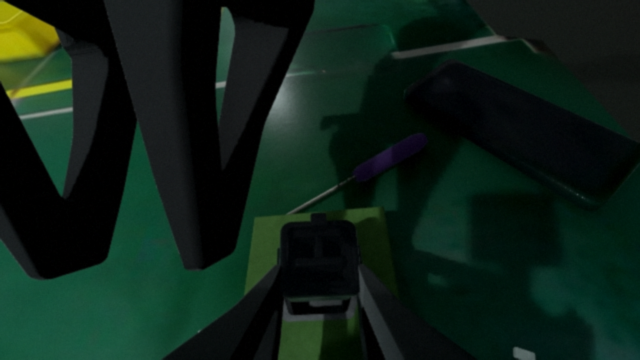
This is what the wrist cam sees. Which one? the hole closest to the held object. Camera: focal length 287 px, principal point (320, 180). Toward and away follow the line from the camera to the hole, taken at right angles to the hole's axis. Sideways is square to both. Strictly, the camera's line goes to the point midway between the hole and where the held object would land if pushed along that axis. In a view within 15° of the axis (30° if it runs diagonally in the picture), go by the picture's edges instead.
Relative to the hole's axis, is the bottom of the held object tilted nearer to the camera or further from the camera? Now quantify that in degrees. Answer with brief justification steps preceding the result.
Bottom at (318, 269)
20 mm back along its center line: (319, 257)
If it were straight, that would be at (311, 252)
The difference has a component of 8.0 px nearer to the camera
At about 2.43 px/mm, that's 8.0 / 2.43 = 3.3 mm
Its rear end leans asin(3.3 / 20) = 9° that way, so its bottom points further from the camera
Final answer: further, 9°
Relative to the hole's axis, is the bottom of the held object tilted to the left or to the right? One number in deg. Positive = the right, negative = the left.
-6
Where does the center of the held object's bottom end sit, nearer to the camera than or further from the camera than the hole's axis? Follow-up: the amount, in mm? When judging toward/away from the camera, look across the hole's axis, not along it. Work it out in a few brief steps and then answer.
Bottom at (318, 269), hole at (317, 283)
Gap along the axis ≈ 22.0 mm
Pushed straight in, it lands at (324, 284)
Its miss has a component of 3.7 px nearer to the camera
Scale that way ≈ 1.97 px/mm
Offset = 3.7 / 1.97 = 1.9 mm
Final answer: nearer, 1.9 mm
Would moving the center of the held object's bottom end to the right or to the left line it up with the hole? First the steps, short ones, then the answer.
Bottom at (318, 269), hole at (317, 283)
Gap along the axis ≈ 22.0 mm
Pushed straight in, it lands at (324, 284)
Its miss has a component of 6.2 px to the right
Scale that way ≈ 1.99 px/mm
Offset = 6.2 / 1.99 = 3.1 mm
Final answer: left
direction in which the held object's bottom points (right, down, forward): [-0.03, 0.50, 0.86]
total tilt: 11°
